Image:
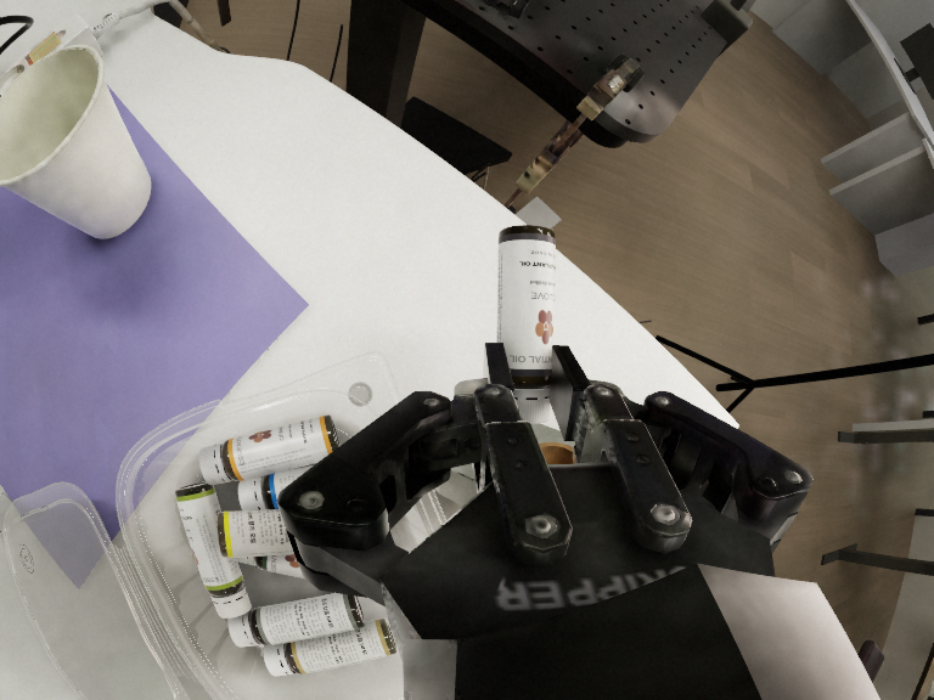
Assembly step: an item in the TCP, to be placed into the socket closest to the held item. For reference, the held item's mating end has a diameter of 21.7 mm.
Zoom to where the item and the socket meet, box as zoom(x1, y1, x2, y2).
zoom(390, 170, 710, 490)
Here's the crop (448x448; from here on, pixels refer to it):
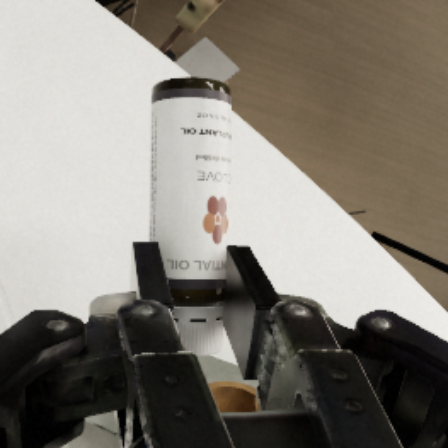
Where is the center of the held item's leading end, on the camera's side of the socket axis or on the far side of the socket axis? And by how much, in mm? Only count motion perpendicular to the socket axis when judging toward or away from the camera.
5.7 mm to the camera's side
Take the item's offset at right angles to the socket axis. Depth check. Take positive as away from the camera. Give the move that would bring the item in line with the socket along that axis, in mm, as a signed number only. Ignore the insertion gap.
+5.7
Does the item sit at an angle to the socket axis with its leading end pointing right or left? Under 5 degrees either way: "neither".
neither
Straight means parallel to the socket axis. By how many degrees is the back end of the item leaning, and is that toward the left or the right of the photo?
2°, toward the left.
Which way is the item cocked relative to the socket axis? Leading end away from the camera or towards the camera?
towards
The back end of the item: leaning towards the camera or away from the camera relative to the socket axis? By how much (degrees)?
25 degrees away
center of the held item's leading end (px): (186, 350)
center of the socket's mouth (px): (228, 410)
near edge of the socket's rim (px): (227, 435)
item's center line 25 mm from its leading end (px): (188, 265)
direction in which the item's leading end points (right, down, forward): [-0.02, 1.00, 0.03]
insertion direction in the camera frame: [0.03, 0.89, 0.45]
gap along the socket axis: 27.3 mm
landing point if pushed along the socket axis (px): (182, 418)
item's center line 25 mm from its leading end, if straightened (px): (189, 276)
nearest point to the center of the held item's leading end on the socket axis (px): (235, 342)
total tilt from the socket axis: 25 degrees
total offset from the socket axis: 15.7 mm
